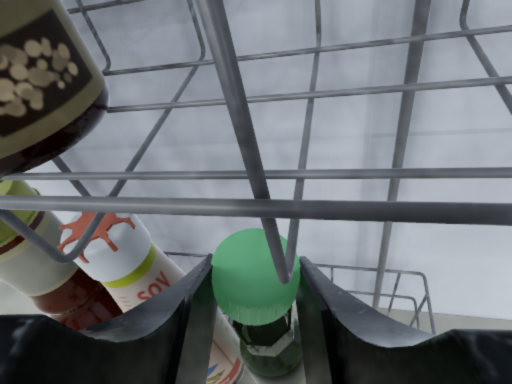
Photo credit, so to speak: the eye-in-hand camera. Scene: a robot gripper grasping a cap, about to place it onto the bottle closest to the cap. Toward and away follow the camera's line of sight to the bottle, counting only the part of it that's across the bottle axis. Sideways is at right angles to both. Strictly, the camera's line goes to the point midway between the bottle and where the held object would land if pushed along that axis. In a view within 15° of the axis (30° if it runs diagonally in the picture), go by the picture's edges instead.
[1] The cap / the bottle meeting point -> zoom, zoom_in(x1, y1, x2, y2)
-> zoom_in(180, 220, 340, 380)
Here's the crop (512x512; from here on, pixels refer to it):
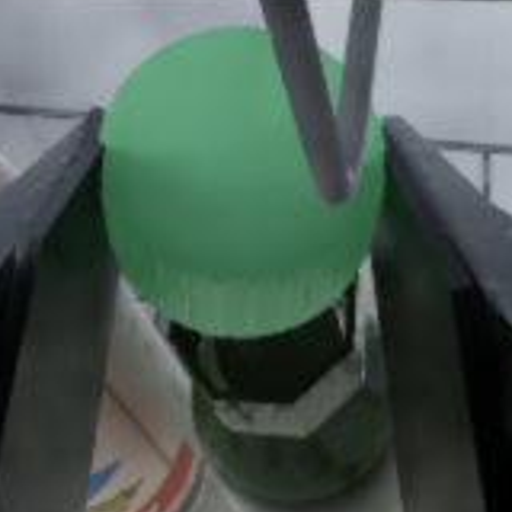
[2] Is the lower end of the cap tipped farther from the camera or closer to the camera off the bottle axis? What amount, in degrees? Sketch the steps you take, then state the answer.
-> Lower end at (240, 204)
10 mm back along its center line: (241, 167)
If it were straight, that would be at (225, 167)
The difference has a component of 5.2 px closer to the camera
At about 6.69 px/mm, that's 5.2 / 6.69 = 0.8 mm
Its upper end leans asin(0.8 / 10) = 5° that way, so its lower end points farther from the camera
=> 5 deg farther
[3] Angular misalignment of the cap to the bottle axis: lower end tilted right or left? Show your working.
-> Lower end at (240, 204)
10 mm back along its center line: (241, 167)
If it were straight, that would be at (225, 167)
The difference has a component of 14.0 px right
At about 7.73 px/mm, that's 14.0 / 7.73 = 1.8 mm
Its upper end leans asin(1.8 / 10) = 10° that way, so its lower end points left
=> left
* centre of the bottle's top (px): (264, 303)
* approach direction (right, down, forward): [0.19, 0.69, 0.70]
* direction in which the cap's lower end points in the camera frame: [-0.01, 0.70, 0.72]
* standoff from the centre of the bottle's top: 28.3 mm
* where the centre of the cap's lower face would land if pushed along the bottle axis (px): (275, 290)
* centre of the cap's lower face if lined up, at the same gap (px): (227, 218)
